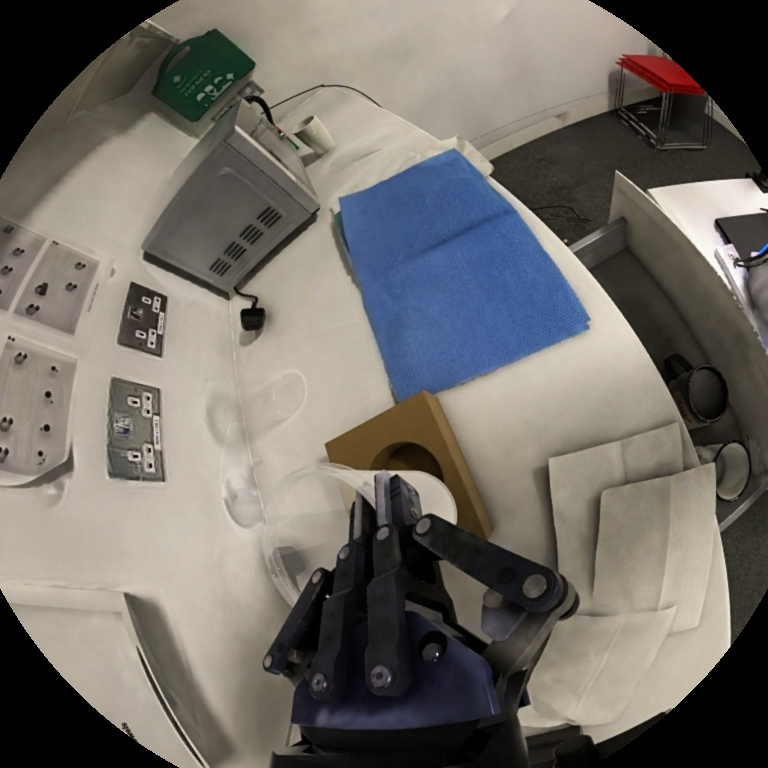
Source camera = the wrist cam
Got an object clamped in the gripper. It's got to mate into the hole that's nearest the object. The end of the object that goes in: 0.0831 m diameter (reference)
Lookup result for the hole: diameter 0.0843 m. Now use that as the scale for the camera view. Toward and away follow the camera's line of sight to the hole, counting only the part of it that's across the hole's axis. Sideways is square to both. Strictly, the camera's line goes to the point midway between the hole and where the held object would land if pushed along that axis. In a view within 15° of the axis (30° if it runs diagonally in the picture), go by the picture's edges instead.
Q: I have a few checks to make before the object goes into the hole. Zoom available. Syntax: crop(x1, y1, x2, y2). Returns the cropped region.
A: crop(330, 400, 610, 680)
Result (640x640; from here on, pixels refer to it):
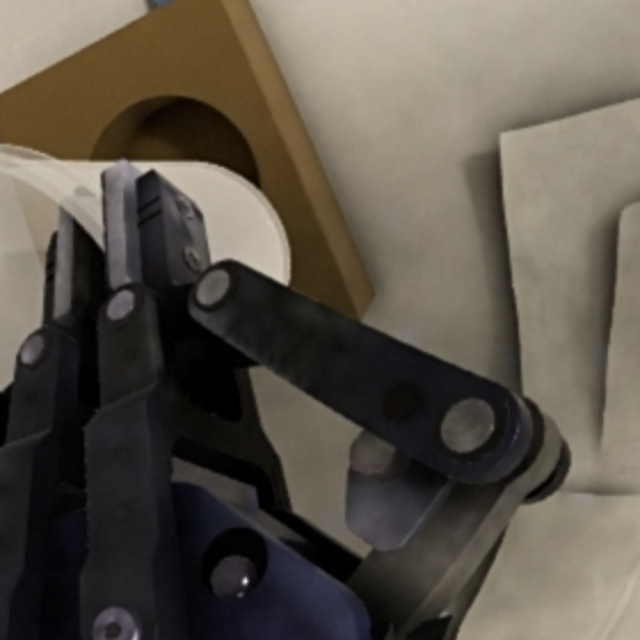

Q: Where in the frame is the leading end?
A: (192, 260)

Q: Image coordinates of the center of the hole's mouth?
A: (168, 189)

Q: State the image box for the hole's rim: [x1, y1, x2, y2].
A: [86, 95, 260, 281]

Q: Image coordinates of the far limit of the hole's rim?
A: (90, 216)

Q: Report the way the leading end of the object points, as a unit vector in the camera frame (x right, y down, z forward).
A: [0.47, 0.20, 0.86]

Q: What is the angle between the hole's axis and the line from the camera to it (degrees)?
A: 25

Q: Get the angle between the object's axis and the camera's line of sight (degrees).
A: 25

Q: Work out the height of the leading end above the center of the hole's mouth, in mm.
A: 27.9

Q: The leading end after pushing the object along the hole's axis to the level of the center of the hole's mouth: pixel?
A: (217, 248)

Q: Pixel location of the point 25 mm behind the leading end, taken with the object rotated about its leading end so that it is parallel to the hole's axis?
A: (165, 272)

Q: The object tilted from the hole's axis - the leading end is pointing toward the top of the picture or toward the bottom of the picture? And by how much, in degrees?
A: 1 degree up

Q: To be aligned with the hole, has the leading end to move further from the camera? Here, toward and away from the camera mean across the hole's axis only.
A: yes

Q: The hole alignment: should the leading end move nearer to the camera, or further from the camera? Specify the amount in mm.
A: 13.1 mm further
